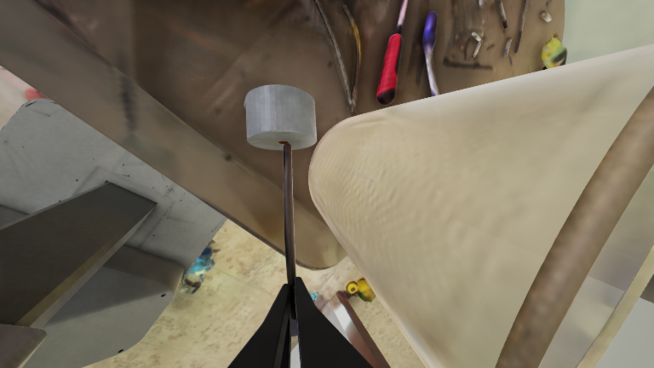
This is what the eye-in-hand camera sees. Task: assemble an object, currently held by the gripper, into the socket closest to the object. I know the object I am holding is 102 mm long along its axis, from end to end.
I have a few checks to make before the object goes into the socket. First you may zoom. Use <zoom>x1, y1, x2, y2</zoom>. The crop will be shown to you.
<zoom>240, 110, 340, 210</zoom>
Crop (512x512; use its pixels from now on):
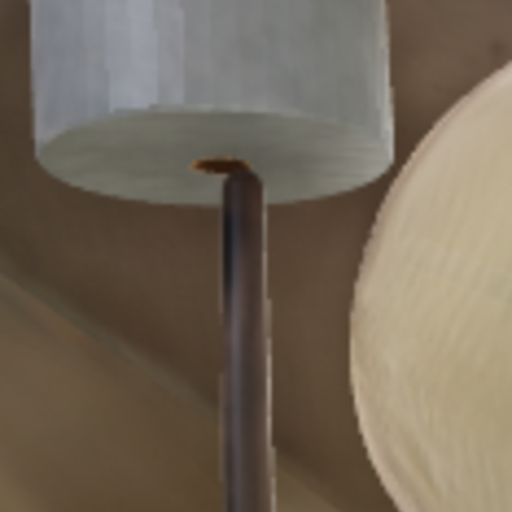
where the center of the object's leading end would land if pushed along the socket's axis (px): [241, 160]
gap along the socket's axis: 1 mm
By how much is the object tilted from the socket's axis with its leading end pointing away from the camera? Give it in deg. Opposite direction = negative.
1
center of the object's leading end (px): [242, 169]
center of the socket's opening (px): [221, 166]
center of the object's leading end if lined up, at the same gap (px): [221, 174]
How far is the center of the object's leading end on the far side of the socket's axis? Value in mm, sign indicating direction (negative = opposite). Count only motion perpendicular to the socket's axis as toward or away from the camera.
-2
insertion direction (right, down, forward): [-0.05, -1.00, 0.06]
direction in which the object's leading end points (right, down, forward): [-0.06, -1.00, 0.08]
